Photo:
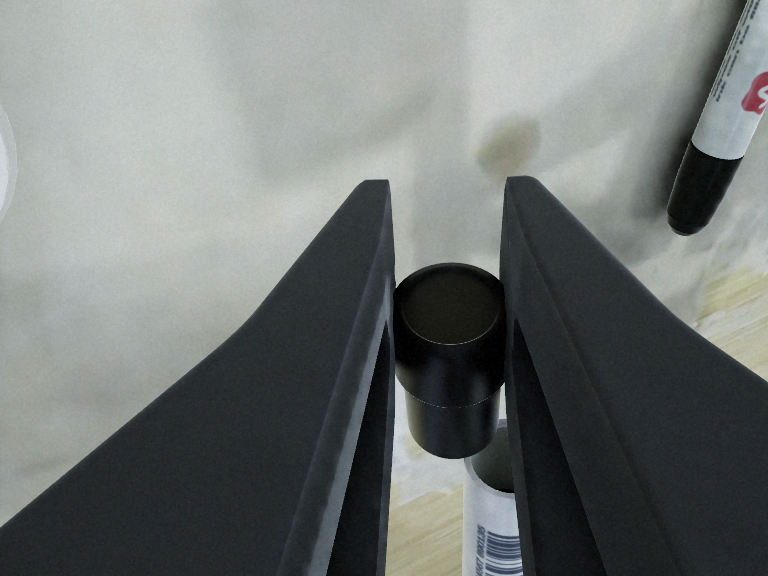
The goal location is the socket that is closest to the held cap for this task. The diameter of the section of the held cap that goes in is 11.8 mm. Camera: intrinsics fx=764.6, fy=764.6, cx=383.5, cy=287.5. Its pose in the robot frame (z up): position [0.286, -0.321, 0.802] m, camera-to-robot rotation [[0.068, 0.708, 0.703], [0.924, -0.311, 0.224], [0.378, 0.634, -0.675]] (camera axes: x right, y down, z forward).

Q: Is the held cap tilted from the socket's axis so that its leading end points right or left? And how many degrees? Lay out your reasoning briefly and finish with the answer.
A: Leading end at (452, 420)
20 mm back along its center line: (450, 327)
If it were straight, that would be at (452, 316)
The difference has a component of 0.7 px left
At about 9.0 px/mm, that's 0.7 / 9.0 = 0.1 mm
Its tail end leans asin(0.1 / 20) = 0° that way
So: 0°

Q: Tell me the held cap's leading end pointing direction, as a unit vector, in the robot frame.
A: [1.00, 0.04, -0.07]

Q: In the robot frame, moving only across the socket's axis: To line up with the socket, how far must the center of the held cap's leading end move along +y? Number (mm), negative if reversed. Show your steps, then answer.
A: Move right ≈ 8.3 mm, along [0.00, 0.87, 0.50]
Move farther from the camera ≈ 6.1 mm, along [0.00, 0.50, -0.87]
y: 8.3 × 0.87 + 6.1 × 0.5 = 10.3 mm
So: 10.3

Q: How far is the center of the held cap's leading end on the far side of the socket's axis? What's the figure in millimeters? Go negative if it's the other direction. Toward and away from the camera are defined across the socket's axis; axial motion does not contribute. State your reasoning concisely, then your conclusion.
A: Leading end at (452, 420), socket at (511, 456)
Gap along the axis ≈ 16.9 mm
Pushed straight in, it lands at (453, 488)
Its miss has a component of 35.8 px closer to the camera
Scale that way ≈ 5.91 px/mm
Offset = 35.8 / 5.91 = 6.1 mm
So: -6.1

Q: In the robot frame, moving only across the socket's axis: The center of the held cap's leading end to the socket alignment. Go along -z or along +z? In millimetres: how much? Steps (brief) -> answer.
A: Move right ≈ 8.3 mm, along [0.00, 0.87, 0.50]
Move farther from the camera ≈ 6.1 mm, along [0.00, 0.50, -0.87]
z: 8.3 × 0.5 + 6.1 × -0.87 = -1.2 mm
So: -z, 1.2 mm

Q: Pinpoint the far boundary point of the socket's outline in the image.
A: (511, 423)

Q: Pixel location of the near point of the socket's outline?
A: (510, 492)

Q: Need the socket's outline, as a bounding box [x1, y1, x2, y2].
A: [470, 423, 552, 492]

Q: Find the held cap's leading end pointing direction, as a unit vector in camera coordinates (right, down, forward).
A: [0.08, 0.65, 0.76]

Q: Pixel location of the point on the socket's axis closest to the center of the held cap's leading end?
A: (517, 387)
